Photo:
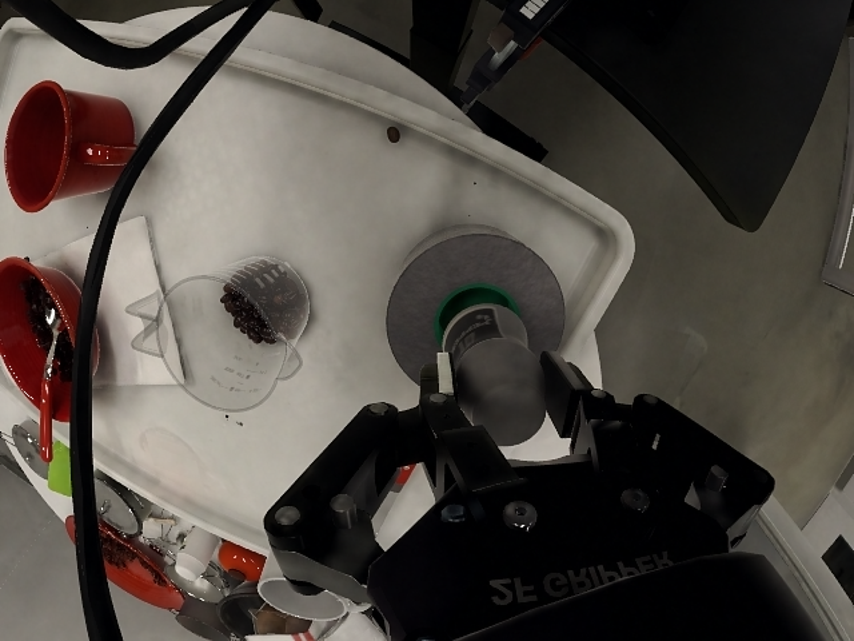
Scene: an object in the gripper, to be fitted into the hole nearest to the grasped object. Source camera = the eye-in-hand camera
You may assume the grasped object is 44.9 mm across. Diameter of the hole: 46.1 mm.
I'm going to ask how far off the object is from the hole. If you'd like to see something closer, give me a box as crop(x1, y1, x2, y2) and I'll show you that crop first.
crop(390, 230, 610, 450)
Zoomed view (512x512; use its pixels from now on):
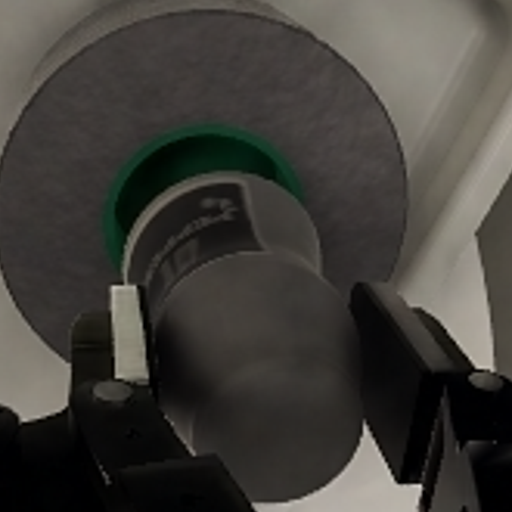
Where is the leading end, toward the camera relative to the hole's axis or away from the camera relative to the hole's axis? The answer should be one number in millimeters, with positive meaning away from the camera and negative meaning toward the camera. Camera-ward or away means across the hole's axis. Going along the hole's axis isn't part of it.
1
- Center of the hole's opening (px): (205, 223)
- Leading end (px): (222, 265)
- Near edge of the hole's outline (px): (177, 139)
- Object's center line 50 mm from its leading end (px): (261, 379)
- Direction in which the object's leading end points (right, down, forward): [0.00, -0.34, 0.94]
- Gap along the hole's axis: 25 mm
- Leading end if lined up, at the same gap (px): (219, 264)
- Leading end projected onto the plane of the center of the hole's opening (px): (208, 224)
